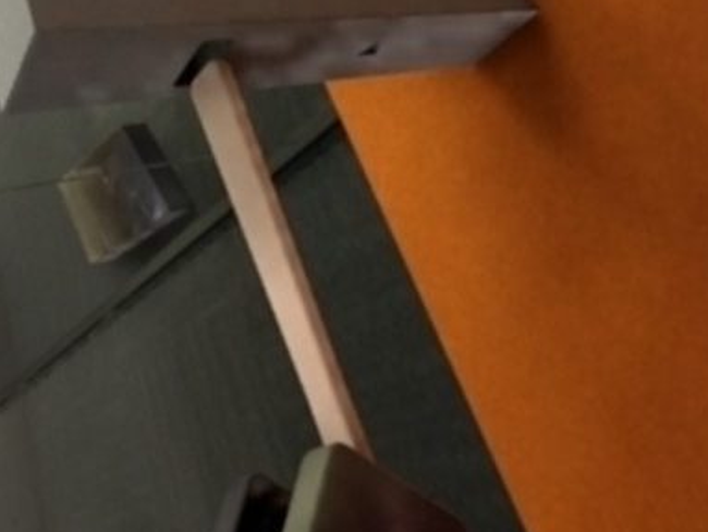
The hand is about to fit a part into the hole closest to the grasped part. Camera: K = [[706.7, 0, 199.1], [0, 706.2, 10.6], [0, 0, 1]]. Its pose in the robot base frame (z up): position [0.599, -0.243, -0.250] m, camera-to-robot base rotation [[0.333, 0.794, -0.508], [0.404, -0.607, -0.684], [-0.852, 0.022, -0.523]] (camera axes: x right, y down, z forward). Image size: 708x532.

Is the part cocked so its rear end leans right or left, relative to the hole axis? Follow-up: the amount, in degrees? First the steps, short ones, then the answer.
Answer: Leading end at (205, 70)
50 mm back along its center line: (304, 333)
If it were straight, that would be at (311, 330)
The difference has a component of 7.4 px left
At about 6.23 px/mm, that's 7.4 / 6.23 = 1.2 mm
Its rear end leans asin(1.2 / 50) = 1° that way, so its leading end points right
Answer: 1° left
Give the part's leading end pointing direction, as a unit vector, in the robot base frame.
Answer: [-1.00, 0.02, -0.02]
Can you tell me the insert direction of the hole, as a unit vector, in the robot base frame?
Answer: [-1.00, 0.00, 0.00]
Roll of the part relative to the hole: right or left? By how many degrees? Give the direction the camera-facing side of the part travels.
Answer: 3° right
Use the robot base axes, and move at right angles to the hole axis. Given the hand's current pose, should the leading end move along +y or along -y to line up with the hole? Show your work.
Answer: Move right ≈ -0.1 mm, along [0.00, 0.59, -0.81]
Move farther from the camera ≈ -2.8 mm, along [0.00, -0.81, -0.59]
y: -0.1 × 0.59 + -2.8 × -0.81 = 2.2 mm
Answer: +y
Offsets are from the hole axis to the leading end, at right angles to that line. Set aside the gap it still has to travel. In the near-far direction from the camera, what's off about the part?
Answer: It's too far from the camera.
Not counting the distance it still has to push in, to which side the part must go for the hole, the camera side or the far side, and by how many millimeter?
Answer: To the camera side, 2.8 mm.
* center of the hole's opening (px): (202, 63)
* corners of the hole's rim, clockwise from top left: (203, 40), (236, 38), (202, 84), (170, 87)
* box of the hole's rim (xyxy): [170, 38, 236, 87]
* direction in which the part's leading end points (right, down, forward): [-0.31, -0.80, 0.51]
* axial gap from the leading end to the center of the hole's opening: 0.1 mm
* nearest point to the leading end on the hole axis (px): (203, 64)
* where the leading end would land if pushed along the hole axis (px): (205, 69)
